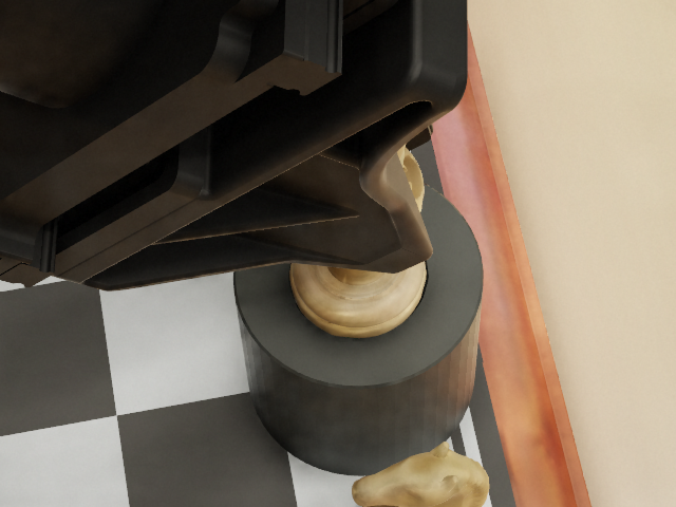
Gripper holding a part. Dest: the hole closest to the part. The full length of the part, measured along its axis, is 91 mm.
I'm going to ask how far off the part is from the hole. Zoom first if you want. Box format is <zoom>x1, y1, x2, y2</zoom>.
<zoom>230, 130, 510, 410</zoom>
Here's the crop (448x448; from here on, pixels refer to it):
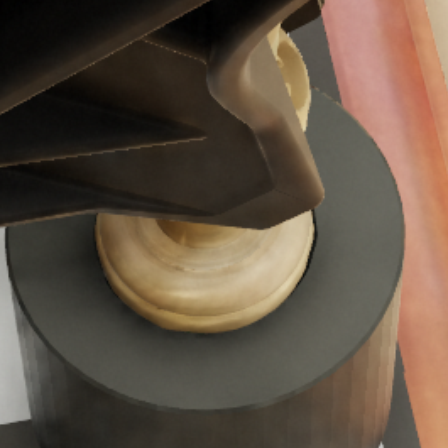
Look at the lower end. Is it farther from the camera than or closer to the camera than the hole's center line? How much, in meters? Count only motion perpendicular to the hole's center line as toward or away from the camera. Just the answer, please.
closer, 0.0016 m
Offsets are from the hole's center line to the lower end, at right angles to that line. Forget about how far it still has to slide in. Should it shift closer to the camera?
No
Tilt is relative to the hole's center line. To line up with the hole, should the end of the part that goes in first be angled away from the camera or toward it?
toward
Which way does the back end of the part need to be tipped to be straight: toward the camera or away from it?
The back end needs to be tipped away from the camera.
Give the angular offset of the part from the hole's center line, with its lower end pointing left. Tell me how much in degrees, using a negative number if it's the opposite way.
1.3
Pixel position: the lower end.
(203, 235)
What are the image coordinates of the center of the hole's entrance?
(204, 229)
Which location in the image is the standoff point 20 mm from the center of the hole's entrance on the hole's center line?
(202, 161)
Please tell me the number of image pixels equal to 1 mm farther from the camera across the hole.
6.4
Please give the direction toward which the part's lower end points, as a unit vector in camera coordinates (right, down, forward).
[0.00, 0.39, 0.92]
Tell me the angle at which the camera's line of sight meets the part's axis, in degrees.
22.2 degrees
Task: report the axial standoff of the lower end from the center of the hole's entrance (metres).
0.0015 m
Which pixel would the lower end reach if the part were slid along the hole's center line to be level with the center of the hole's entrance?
(204, 240)
